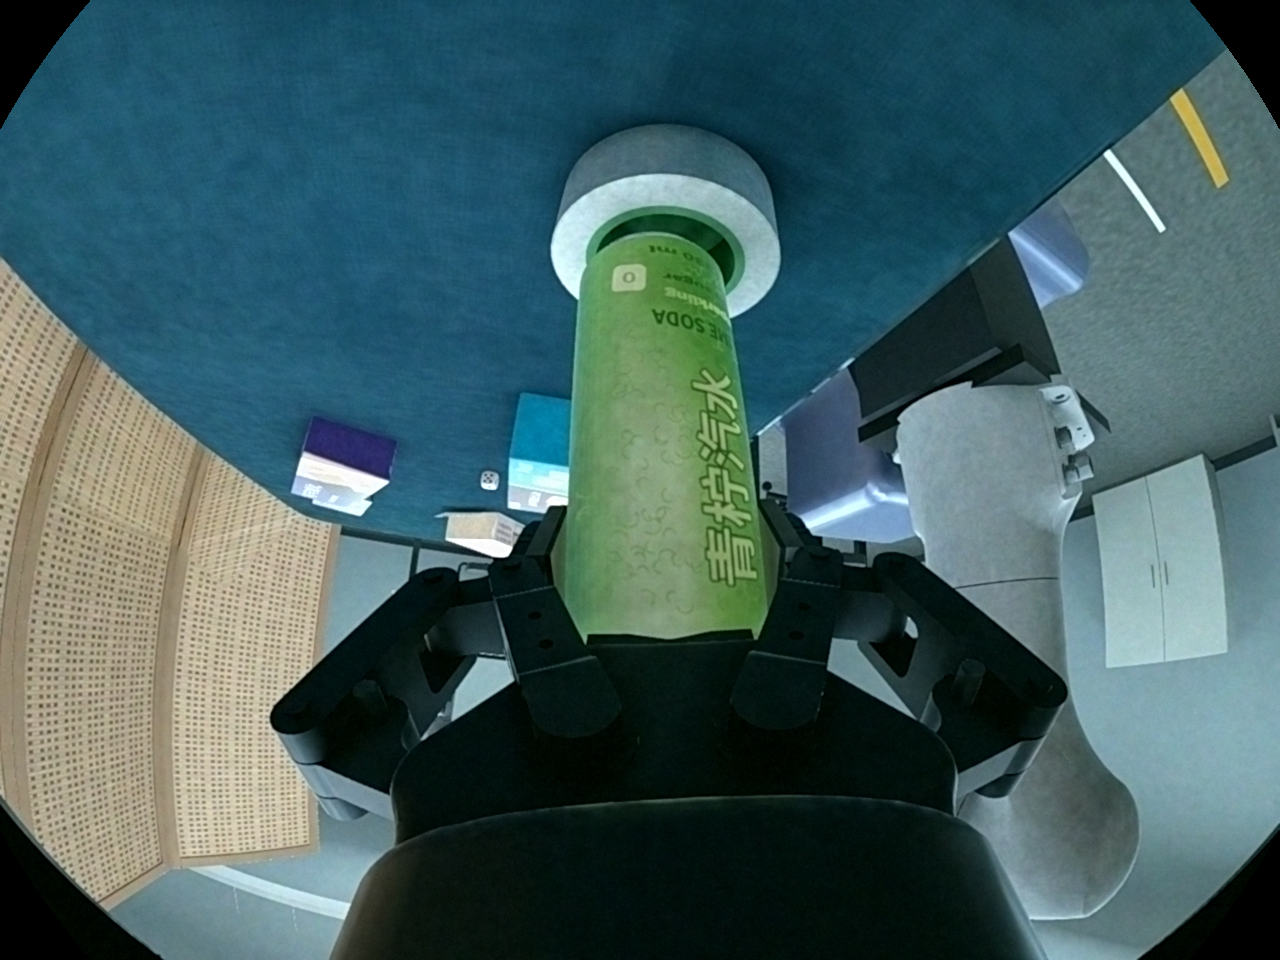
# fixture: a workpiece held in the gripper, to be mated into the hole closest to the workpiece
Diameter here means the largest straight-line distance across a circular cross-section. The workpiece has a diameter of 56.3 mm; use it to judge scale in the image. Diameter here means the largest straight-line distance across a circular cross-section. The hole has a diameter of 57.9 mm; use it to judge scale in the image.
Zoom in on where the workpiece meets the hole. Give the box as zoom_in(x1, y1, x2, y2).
zoom_in(400, 140, 1050, 790)
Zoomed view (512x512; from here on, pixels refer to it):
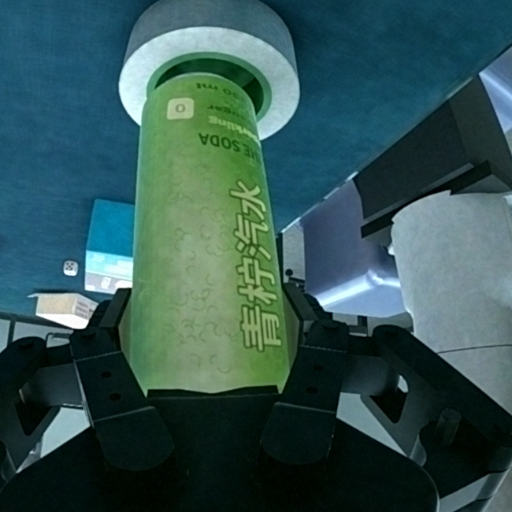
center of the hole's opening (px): (208, 98)
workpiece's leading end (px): (197, 108)
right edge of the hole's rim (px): (263, 103)
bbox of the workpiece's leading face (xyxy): [148, 71, 246, 141]
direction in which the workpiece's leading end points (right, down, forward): [-0.02, -0.91, 0.41]
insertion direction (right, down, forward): [0.06, -0.95, 0.31]
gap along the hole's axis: 10.0 mm
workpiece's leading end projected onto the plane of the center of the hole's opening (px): (198, 95)
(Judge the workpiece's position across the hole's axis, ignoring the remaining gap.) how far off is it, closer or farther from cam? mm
closer, 2.0 mm
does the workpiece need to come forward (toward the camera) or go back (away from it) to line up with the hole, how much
back, 2.0 mm
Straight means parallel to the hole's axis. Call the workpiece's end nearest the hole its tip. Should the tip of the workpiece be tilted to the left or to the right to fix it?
The tip should be tilted to the right.
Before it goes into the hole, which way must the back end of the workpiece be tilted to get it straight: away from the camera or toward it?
The back end must be tilted 5.9° away from the camera.
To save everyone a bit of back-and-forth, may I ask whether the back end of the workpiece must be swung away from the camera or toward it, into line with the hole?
Away
